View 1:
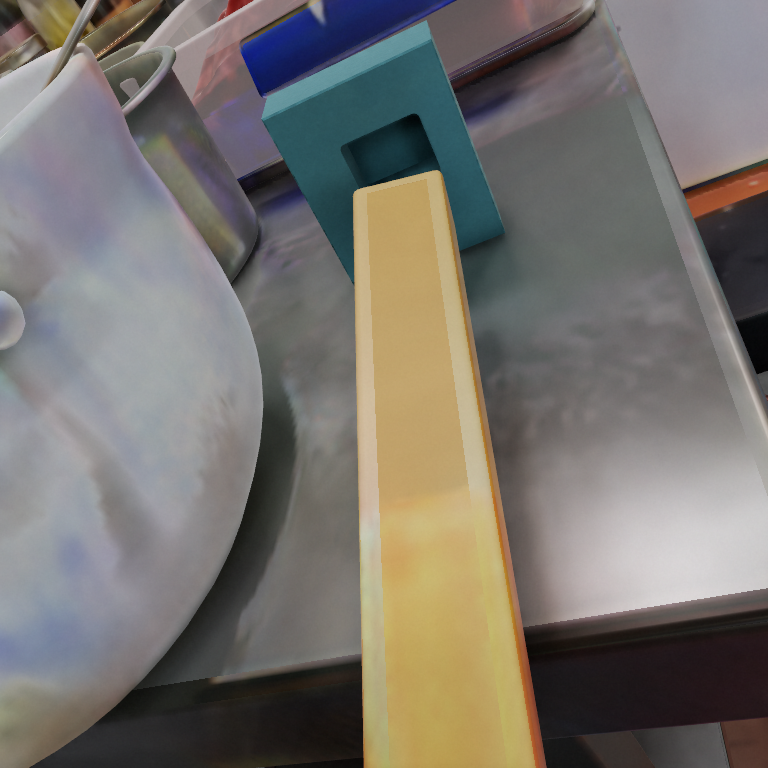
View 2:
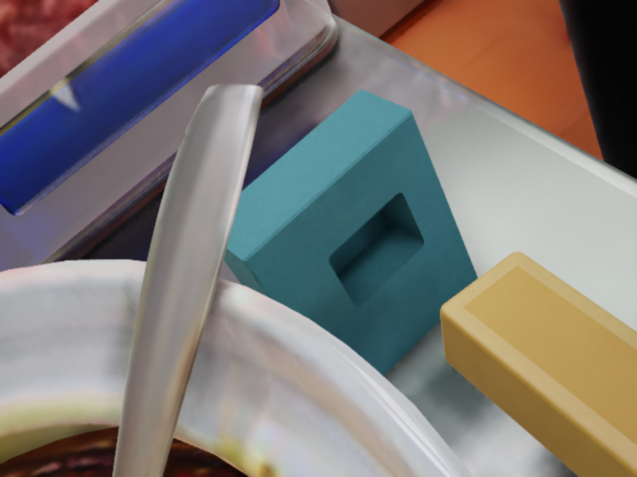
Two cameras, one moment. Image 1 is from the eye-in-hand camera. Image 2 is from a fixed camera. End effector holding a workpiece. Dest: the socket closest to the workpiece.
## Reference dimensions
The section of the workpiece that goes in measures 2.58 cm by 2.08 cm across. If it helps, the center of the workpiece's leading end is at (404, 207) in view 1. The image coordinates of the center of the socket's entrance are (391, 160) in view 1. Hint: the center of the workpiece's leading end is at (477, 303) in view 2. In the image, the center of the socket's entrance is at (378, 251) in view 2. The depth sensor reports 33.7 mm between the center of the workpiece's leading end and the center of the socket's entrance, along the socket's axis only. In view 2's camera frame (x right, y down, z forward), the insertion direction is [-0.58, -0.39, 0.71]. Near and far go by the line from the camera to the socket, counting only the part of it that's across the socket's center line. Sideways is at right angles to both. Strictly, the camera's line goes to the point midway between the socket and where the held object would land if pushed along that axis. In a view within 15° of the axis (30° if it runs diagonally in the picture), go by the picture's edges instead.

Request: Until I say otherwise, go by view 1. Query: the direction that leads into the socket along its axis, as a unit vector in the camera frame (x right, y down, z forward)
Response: [-0.03, -0.64, 0.77]
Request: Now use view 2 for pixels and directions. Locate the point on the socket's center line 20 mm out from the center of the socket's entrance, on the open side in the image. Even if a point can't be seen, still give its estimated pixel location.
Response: (430, 283)
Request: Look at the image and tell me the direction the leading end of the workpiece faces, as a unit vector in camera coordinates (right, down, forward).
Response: [-0.60, -0.51, 0.62]
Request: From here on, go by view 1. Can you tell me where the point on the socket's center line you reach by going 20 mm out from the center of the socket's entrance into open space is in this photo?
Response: (393, 187)
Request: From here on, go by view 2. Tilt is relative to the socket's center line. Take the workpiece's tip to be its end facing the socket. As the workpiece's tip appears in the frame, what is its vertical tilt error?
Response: Tip tilted up
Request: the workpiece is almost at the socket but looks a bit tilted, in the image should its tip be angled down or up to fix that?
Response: its tip should be angled down.
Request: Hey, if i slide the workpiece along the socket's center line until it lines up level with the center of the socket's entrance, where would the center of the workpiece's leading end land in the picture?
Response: (386, 246)
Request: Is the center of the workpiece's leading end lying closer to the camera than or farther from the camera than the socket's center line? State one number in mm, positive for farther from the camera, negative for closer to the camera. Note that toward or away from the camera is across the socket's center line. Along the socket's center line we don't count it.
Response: 1.7
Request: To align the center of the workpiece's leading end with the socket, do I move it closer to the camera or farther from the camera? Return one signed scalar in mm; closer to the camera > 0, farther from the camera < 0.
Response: 1.7
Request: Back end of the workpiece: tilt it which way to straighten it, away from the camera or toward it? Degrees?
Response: Toward the camera, 6.6°
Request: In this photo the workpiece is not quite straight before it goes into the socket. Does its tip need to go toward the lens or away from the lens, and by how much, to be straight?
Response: Away from the lens, 6.6°
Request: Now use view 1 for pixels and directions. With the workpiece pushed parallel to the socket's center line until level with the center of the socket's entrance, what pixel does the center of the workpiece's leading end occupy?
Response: (399, 159)
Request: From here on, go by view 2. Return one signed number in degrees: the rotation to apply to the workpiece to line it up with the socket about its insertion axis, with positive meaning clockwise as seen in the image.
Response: -8.8
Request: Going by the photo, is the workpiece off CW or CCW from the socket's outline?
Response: It's off 8.8° CW.
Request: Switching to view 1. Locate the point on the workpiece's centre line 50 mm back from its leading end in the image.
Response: (416, 328)
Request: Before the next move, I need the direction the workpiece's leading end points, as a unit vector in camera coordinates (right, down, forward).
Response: [-0.04, -0.75, 0.66]
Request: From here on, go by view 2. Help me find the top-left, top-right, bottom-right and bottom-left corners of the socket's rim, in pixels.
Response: (326, 258), (401, 189), (425, 244), (356, 309)
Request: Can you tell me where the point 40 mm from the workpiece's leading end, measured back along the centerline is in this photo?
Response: (616, 411)
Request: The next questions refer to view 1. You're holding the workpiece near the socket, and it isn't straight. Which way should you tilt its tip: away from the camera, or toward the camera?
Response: away
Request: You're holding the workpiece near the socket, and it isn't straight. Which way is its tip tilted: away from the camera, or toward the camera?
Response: toward
